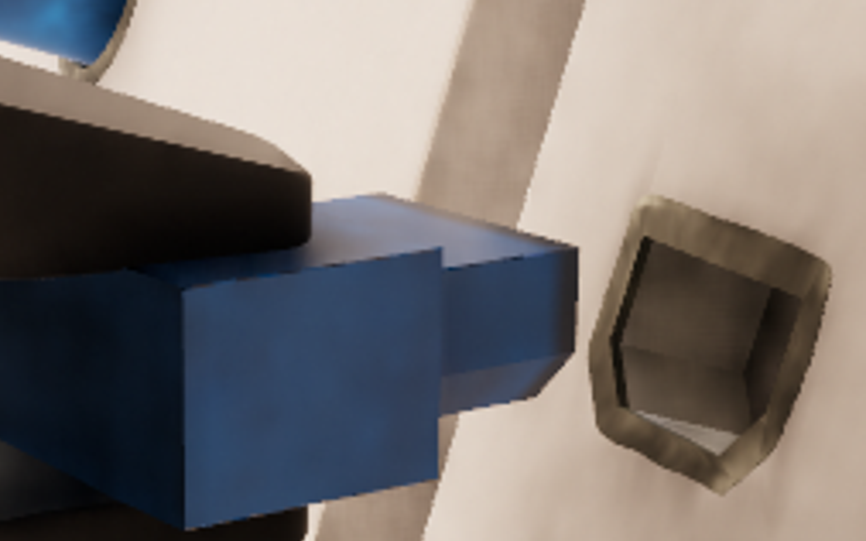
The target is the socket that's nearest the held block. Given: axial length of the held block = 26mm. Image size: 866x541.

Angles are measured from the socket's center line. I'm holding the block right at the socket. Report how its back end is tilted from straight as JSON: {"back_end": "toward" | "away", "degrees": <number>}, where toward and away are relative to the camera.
{"back_end": "toward", "degrees": 12.5}
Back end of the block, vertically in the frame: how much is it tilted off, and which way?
18.2°, down
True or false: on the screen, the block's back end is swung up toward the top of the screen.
False
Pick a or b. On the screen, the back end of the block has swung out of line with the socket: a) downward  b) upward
a
